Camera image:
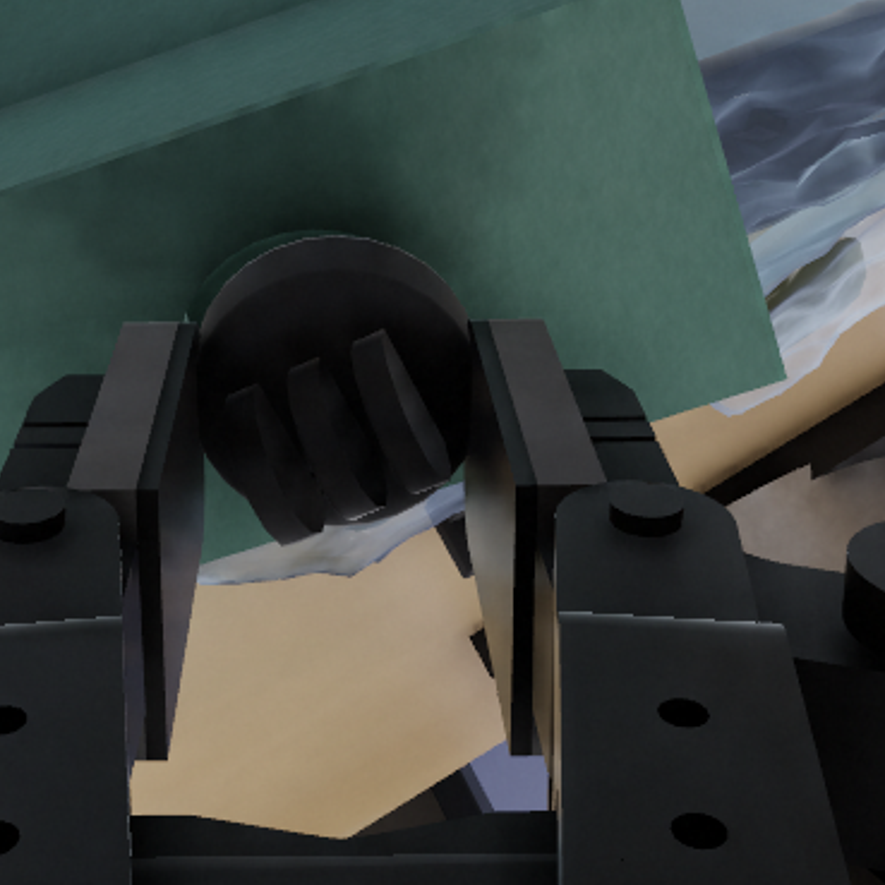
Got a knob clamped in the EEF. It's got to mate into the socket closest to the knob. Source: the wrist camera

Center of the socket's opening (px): (314, 350)
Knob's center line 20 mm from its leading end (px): (338, 478)
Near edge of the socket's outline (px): (305, 229)
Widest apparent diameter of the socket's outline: 269 px
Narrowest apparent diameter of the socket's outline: 233 px
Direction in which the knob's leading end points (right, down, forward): [-0.01, -0.38, 0.92]
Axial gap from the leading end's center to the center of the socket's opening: 10.6 mm
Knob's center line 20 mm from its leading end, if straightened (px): (345, 478)
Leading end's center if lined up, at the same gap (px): (318, 406)
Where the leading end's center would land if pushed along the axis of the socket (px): (331, 305)
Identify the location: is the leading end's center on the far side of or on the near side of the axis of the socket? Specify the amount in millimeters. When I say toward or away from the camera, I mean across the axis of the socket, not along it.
Near side, 5.1 mm
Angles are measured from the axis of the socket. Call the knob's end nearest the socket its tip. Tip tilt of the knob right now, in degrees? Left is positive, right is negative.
-2°
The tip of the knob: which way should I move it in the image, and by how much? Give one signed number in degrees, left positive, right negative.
2°
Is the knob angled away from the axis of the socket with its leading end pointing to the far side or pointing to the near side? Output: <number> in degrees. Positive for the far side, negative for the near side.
0
